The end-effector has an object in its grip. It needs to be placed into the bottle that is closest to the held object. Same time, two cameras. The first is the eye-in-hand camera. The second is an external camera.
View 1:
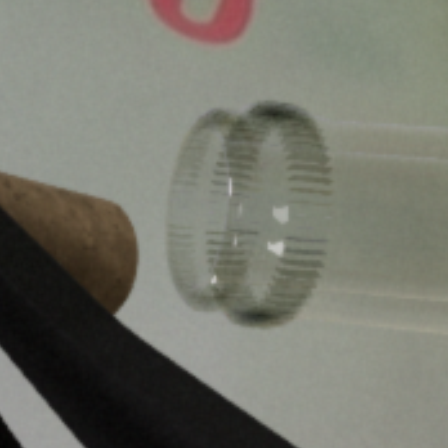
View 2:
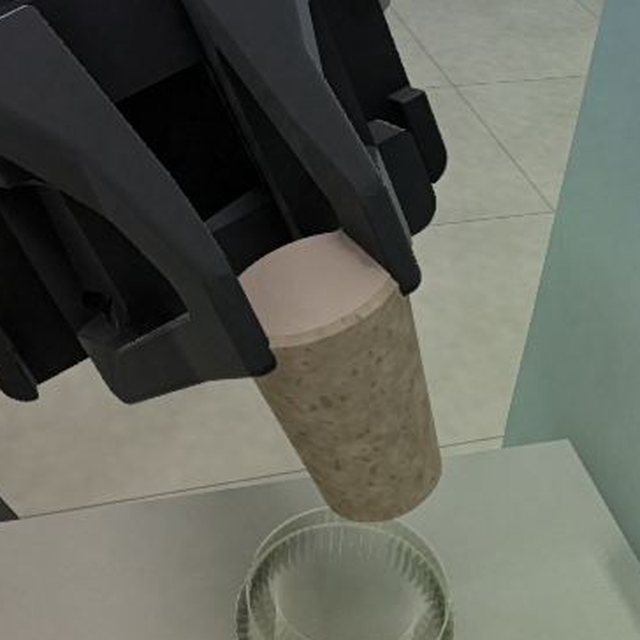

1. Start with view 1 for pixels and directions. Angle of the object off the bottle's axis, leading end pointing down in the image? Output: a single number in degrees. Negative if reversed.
1

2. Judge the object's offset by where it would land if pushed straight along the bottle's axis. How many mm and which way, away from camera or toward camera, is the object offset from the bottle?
1.6 mm away from the camera.

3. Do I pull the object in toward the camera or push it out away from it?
Pull it in toward the camera, 1.6 mm.

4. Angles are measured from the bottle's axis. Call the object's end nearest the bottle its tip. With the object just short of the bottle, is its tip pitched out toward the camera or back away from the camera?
Back away from the camera
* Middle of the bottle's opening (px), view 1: (195, 208)
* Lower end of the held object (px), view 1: (103, 261)
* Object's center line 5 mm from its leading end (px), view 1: (73, 258)
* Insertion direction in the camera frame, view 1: [0.98, 0.12, 0.13]
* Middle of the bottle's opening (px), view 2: (349, 578)
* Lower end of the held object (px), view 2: (383, 480)
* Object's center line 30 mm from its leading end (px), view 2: (316, 304)
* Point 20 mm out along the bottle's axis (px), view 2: (361, 481)
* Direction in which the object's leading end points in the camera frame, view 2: [0.30, 0.78, 0.55]
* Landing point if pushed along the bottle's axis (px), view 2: (376, 535)
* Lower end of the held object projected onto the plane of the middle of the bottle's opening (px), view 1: (185, 268)

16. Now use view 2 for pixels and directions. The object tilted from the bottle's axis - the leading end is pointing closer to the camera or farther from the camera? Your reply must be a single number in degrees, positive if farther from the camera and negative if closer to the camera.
-2

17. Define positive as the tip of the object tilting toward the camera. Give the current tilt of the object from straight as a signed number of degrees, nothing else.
2

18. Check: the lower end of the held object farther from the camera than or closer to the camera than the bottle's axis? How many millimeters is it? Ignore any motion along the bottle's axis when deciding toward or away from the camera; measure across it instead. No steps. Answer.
Farther, 8.0 mm

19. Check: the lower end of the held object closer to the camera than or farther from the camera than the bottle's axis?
Farther
